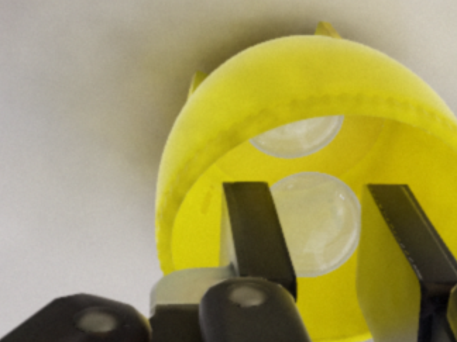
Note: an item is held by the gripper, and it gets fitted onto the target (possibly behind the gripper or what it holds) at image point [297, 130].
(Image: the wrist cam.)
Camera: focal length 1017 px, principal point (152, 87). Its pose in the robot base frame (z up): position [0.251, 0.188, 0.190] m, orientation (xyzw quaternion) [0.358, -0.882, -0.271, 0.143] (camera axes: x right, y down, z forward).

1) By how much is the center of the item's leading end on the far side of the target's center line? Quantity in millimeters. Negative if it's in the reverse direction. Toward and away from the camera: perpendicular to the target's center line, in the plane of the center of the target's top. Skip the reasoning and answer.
0.2
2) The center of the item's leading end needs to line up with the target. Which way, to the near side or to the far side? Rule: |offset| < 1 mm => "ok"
ok
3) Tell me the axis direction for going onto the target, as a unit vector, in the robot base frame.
[0.00, 0.00, -1.00]
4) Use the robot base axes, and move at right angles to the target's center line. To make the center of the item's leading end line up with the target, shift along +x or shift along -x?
-x
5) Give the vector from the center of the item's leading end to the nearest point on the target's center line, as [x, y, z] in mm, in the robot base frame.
[-1.2, -2.6, 0.0]
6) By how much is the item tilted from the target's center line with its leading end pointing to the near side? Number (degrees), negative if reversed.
-9
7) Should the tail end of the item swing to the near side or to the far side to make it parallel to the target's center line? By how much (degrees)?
Far side, 9°
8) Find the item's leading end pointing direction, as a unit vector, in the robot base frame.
[-0.13, 0.08, -0.99]
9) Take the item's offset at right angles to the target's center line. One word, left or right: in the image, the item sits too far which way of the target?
left
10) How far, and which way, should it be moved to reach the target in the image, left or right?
2.8 mm right
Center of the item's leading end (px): (304, 216)
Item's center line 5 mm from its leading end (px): (309, 233)
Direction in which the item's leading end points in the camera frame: [-0.02, -0.45, 0.89]
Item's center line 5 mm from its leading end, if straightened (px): (309, 237)
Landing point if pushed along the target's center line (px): (282, 135)
